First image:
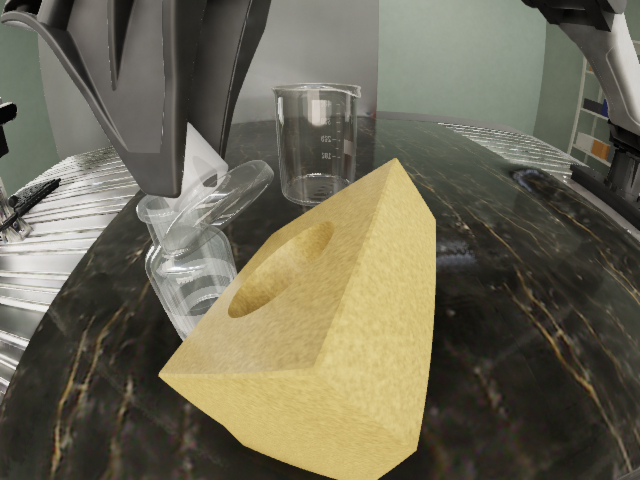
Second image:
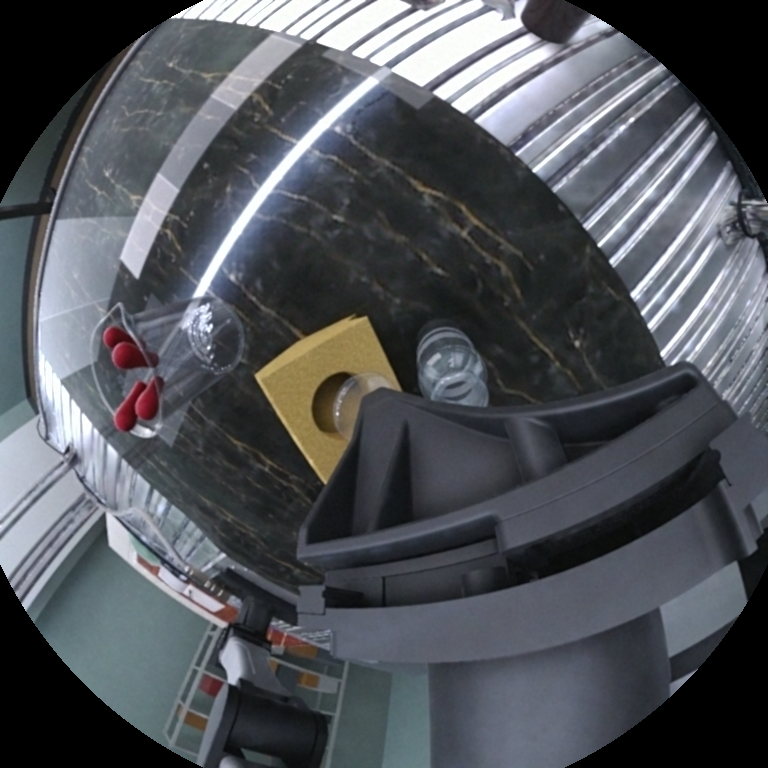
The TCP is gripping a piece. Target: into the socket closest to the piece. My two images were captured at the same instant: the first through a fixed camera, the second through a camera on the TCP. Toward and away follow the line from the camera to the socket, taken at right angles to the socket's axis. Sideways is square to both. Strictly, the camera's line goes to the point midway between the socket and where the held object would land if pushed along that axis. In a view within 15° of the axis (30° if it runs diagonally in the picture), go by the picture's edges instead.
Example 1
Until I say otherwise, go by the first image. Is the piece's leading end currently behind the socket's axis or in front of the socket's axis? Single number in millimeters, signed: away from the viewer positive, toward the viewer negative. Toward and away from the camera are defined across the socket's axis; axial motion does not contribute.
2
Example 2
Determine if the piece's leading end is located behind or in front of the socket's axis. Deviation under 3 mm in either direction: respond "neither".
neither
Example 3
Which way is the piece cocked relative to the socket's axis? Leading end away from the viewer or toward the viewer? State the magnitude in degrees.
Toward, 6°
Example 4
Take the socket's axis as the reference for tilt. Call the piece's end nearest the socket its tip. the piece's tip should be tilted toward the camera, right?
no
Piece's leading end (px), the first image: (225, 219)
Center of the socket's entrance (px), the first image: (278, 266)
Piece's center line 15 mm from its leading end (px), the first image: (193, 180)
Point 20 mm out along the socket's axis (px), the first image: (232, 213)
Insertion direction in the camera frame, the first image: [0.61, 0.75, 0.26]
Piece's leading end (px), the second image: (364, 408)
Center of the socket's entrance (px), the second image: (345, 406)
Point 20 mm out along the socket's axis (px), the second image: (360, 412)
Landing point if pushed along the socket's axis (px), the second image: (349, 402)
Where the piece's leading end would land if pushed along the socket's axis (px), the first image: (270, 270)
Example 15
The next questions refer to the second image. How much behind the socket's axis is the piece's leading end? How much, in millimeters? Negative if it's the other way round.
2
